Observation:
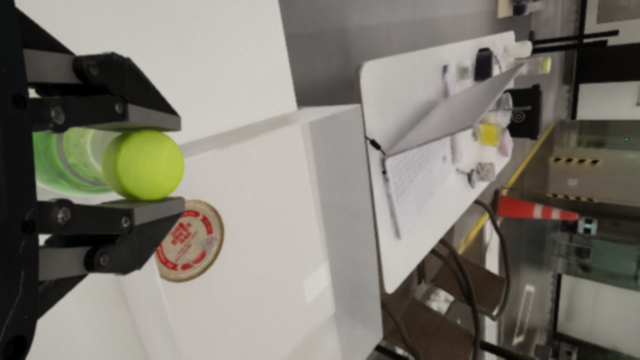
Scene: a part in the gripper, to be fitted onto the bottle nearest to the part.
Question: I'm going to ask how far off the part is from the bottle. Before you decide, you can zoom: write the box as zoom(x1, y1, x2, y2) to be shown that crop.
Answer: zoom(60, 100, 210, 250)
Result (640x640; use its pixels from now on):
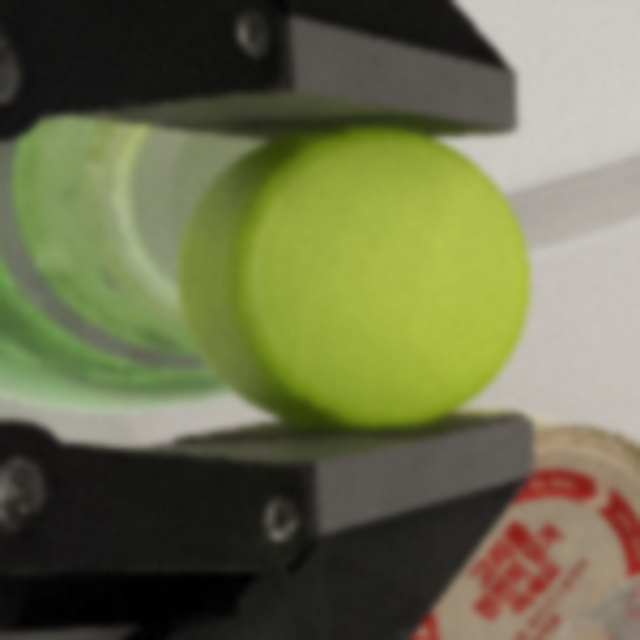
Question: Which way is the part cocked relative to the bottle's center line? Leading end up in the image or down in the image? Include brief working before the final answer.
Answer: Leading end at (338, 280)
10 mm back along its center line: (387, 278)
If it were straight, that would be at (383, 288)
The difference has a component of 10.4 px up in the image
At about 10.27 px/mm, that's 10.4 / 10.27 = 1.0 mm
Its back end leans asin(1.0 / 10) = 6° that way, so its leading end points down in the image
Answer: down
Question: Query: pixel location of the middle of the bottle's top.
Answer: (302, 203)
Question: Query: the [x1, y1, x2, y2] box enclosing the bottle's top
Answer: [168, 82, 421, 322]
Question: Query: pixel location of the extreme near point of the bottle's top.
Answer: (169, 180)
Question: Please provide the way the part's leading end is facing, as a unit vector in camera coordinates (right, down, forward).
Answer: [-0.79, -0.01, 0.62]
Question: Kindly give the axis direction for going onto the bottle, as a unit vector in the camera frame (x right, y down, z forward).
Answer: [-0.76, -0.11, 0.64]
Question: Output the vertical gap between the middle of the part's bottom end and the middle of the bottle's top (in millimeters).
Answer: 12.7
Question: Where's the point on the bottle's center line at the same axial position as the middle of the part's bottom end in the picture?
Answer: (355, 210)
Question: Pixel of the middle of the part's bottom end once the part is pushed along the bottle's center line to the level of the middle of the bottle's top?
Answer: (286, 270)
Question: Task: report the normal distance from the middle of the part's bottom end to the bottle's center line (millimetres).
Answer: 7.3
